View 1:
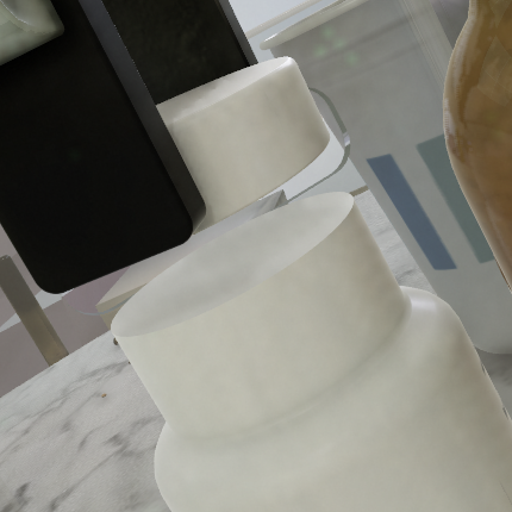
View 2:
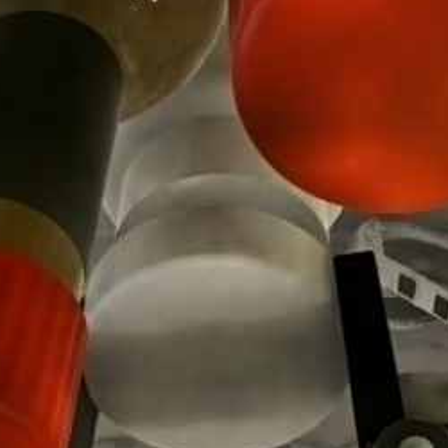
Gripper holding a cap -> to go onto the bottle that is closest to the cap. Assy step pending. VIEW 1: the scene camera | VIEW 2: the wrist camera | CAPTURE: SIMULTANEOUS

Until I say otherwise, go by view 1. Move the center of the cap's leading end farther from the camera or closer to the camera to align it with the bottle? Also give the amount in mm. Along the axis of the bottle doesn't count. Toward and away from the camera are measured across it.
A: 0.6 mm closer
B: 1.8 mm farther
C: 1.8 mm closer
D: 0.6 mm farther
C
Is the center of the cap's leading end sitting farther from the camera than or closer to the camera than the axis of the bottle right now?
farther
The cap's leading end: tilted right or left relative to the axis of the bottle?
left
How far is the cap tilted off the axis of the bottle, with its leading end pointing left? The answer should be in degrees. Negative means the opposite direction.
3.2
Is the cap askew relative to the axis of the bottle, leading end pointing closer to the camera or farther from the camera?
farther
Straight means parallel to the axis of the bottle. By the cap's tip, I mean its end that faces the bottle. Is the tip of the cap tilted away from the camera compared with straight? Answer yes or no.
yes
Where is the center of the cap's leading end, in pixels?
[188, 202]
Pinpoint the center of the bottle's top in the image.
[232, 257]
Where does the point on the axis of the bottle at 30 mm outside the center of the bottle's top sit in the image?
[132, 78]
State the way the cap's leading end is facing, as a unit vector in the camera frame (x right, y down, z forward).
[0.40, 0.89, 0.22]
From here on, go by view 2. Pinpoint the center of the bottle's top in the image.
[221, 259]
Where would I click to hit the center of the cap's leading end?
[217, 309]
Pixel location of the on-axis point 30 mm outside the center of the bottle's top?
[219, 388]
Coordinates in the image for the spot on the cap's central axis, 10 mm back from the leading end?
[216, 349]
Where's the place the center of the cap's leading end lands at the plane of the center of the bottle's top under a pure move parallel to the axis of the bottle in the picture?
[218, 268]
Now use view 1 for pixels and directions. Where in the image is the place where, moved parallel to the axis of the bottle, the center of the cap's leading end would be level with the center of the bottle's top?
[221, 260]
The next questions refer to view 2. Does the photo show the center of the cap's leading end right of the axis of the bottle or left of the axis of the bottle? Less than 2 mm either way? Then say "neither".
neither
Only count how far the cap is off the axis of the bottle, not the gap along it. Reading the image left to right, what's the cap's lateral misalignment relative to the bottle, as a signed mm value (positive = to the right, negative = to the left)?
-0.6 mm
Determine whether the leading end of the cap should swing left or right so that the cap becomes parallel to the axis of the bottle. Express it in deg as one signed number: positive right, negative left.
0.1
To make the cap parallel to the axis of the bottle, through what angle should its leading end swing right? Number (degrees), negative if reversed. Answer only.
0.1
